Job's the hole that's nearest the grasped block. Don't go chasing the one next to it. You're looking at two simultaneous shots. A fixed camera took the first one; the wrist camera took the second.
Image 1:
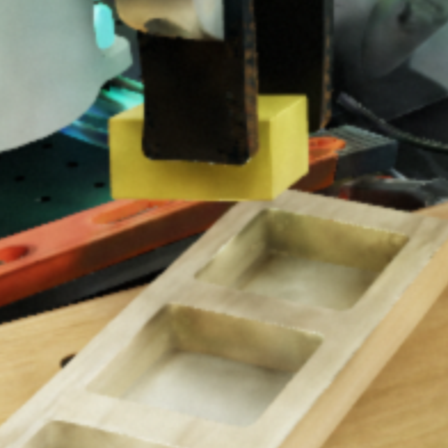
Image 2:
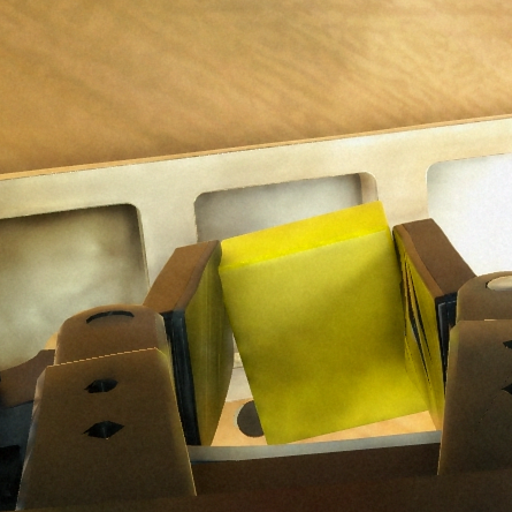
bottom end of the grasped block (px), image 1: (212, 186)
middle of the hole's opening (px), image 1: (206, 362)
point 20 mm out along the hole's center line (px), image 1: (202, 276)
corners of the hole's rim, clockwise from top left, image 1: (78, 390), (167, 303), (329, 335), (250, 428)
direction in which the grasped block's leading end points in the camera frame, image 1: [0.04, 0.97, 0.24]
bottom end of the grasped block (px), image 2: (324, 305)
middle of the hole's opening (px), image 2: (294, 270)
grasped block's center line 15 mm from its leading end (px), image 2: (327, 341)
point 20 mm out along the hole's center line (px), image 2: (313, 291)
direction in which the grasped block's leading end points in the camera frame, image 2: [0.00, -0.28, 0.96]
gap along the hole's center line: 39.5 mm
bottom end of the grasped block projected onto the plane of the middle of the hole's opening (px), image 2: (283, 261)
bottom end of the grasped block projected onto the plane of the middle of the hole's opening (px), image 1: (220, 359)
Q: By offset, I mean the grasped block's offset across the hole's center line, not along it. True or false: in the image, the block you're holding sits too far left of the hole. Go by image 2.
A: True
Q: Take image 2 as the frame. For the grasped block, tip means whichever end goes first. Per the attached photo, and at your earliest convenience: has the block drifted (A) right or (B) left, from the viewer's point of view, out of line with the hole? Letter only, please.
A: B
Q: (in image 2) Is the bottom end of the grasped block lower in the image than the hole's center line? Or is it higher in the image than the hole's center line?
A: higher
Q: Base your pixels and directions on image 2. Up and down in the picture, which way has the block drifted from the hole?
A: Up
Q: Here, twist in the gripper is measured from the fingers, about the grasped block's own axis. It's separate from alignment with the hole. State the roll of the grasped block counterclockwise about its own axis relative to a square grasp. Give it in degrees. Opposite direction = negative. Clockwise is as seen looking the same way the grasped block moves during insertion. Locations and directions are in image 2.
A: 10
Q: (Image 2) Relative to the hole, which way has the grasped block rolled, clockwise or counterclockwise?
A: counterclockwise
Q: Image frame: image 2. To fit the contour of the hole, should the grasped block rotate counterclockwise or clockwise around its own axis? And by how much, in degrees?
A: clockwise, 10 degrees
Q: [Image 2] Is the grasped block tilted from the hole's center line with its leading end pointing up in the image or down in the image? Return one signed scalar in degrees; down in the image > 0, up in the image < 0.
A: -8
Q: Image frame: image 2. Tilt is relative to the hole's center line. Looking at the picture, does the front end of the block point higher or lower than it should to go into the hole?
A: higher
